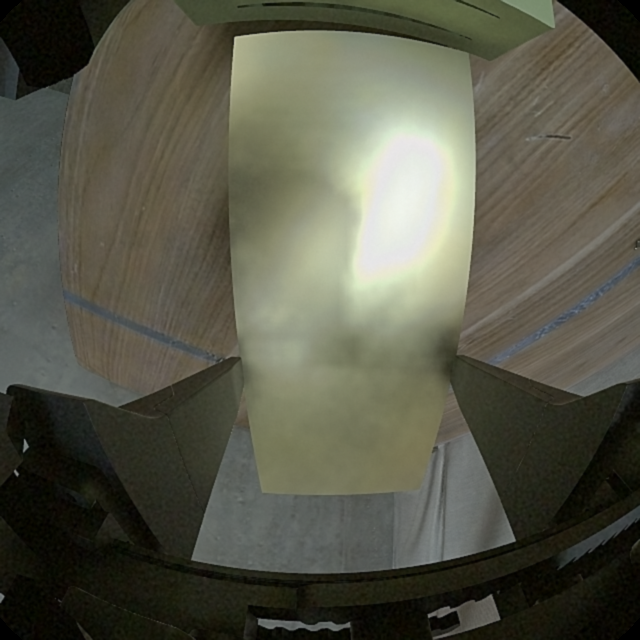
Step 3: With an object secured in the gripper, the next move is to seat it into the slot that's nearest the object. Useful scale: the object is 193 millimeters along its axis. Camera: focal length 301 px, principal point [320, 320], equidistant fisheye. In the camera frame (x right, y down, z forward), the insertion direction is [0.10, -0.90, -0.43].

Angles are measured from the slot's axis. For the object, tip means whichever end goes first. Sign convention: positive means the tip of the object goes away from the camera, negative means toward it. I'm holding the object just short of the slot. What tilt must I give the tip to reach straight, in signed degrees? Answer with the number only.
-5
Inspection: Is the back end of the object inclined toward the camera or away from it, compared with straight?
The back end is inclined 5° toward the camera.
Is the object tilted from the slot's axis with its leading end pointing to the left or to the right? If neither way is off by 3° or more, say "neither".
left
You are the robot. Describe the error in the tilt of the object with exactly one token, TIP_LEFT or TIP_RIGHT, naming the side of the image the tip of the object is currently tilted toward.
TIP_LEFT
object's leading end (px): [356, 32]
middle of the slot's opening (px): [359, 9]
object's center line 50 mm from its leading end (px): [358, 165]
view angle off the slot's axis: 56°
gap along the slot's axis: 10.3 mm
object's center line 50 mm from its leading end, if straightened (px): [342, 165]
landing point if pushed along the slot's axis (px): [358, 10]
